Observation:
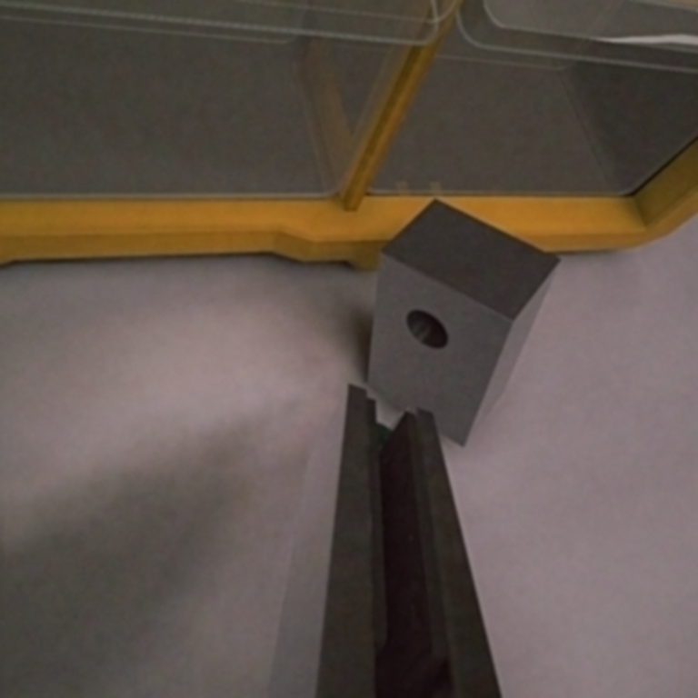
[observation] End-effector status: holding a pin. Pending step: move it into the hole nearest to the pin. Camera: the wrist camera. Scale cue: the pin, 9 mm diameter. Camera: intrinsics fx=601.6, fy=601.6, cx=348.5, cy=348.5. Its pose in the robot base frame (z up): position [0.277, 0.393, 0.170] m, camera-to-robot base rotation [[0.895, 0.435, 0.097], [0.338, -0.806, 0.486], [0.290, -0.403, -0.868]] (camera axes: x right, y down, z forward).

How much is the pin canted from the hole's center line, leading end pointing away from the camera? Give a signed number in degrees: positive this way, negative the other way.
-0.7

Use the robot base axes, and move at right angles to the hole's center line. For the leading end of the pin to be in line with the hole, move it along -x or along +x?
-x

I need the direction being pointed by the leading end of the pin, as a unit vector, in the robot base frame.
[0.32, 0.95, 0.01]

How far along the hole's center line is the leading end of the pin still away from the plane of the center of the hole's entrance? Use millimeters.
22 mm

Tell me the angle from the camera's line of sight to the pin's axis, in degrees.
61.5°

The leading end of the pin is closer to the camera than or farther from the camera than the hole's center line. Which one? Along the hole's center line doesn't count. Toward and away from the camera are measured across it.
closer

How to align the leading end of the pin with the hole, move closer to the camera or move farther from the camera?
farther

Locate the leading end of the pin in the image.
(409, 406)

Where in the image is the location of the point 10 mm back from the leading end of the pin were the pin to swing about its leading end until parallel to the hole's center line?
(384, 437)

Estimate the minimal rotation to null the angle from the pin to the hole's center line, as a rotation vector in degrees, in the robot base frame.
[-1, 0, 0]

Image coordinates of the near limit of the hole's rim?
(436, 317)

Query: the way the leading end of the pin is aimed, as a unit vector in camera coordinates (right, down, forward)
[0.61, -0.63, 0.48]

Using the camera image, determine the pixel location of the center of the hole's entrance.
(427, 329)

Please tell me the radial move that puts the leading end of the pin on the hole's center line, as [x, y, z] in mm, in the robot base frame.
[-8.2, 2.7, -3.9]

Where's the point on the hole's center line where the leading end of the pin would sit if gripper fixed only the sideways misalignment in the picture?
(376, 387)

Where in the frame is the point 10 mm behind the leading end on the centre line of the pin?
(384, 437)
